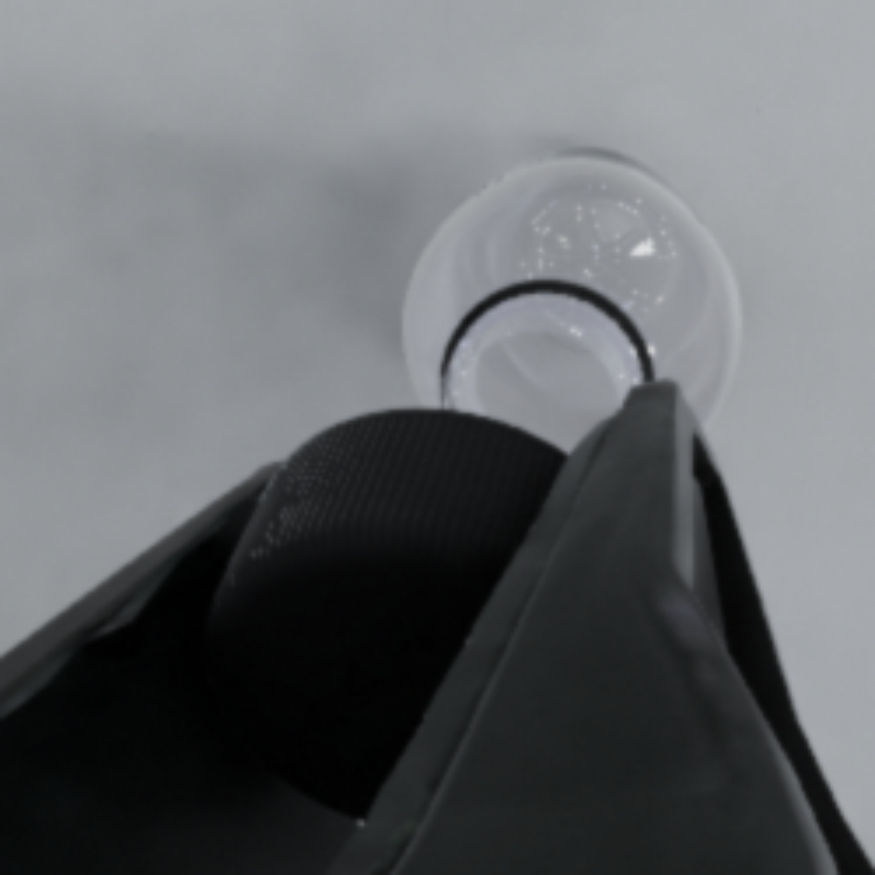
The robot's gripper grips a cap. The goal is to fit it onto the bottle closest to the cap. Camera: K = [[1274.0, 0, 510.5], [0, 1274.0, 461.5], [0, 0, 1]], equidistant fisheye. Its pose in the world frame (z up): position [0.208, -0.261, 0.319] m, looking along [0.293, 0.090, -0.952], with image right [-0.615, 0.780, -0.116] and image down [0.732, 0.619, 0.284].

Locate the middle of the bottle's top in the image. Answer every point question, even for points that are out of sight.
[537, 412]

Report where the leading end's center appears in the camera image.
[447, 574]

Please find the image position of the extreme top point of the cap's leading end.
[429, 406]

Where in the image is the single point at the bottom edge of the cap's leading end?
[463, 712]

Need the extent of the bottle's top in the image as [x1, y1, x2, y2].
[444, 319, 631, 501]

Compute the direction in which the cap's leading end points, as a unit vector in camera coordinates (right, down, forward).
[0.15, -0.58, 0.80]

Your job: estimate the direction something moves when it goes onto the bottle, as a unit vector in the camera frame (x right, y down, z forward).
[0.12, -0.28, 0.95]

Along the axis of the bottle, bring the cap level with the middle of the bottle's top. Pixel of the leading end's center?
[540, 364]

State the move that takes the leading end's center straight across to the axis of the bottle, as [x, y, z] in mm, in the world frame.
[5.3, 3.7, 0.0]

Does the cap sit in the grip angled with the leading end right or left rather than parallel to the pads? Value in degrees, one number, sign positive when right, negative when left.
0

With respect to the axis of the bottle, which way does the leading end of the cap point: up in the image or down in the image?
up

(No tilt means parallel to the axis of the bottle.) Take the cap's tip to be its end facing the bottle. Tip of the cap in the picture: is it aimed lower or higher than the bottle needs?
higher

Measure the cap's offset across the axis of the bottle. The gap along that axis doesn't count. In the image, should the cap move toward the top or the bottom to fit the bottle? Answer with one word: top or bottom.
bottom

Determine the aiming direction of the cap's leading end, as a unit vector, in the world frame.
[-0.28, -0.17, -0.94]

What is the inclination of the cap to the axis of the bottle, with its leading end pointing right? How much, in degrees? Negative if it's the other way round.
3

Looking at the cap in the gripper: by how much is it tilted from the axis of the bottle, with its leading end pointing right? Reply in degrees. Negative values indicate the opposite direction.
3

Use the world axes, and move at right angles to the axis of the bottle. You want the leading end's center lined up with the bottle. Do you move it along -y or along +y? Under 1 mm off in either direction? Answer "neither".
+y

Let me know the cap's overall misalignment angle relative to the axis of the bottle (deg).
19
